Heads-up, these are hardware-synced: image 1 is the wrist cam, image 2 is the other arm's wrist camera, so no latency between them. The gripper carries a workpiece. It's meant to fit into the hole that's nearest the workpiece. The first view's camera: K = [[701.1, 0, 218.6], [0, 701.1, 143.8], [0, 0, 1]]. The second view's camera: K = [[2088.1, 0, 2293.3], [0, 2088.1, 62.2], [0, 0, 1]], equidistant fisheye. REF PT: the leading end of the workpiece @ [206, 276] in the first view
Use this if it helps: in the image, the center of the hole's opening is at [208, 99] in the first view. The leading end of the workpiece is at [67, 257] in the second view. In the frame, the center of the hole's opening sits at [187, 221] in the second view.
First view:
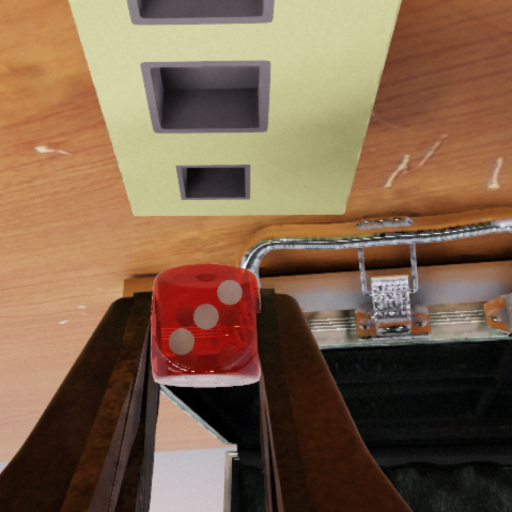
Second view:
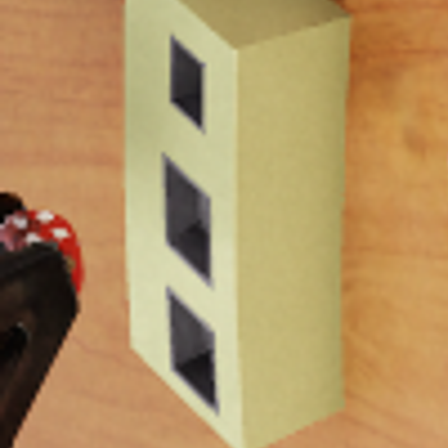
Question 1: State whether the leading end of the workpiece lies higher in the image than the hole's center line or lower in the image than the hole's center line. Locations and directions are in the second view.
higher
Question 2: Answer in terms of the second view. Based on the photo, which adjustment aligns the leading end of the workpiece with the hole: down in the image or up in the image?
down
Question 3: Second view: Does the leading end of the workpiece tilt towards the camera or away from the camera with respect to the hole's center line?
away
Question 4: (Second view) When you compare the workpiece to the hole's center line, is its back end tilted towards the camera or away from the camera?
towards
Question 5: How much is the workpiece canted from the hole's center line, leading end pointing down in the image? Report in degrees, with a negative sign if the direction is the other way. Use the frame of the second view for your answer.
5.9
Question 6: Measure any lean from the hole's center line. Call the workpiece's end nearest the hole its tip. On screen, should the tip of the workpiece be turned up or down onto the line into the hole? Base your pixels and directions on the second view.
up
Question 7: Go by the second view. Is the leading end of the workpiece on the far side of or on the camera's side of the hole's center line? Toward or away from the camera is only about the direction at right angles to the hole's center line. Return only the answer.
camera's side
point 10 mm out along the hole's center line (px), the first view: [207, 146]
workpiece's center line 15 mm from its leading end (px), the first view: [206, 375]
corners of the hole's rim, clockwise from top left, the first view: [149, 67], [262, 65], [260, 128], [160, 129]
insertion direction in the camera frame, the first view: [0.01, -0.85, 0.53]
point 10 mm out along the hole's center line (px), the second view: [151, 234]
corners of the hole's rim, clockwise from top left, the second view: [165, 160], [208, 200], [210, 282], [167, 241]
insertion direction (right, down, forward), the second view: [0.06, -0.21, 0.98]
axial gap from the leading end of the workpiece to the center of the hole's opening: 32.8 mm
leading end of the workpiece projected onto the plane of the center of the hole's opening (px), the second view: [186, 212]
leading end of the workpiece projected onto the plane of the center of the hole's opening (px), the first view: [209, 105]
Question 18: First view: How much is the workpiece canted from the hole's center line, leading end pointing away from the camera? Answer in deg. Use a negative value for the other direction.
-6.5
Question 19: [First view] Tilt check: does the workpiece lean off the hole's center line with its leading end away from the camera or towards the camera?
towards
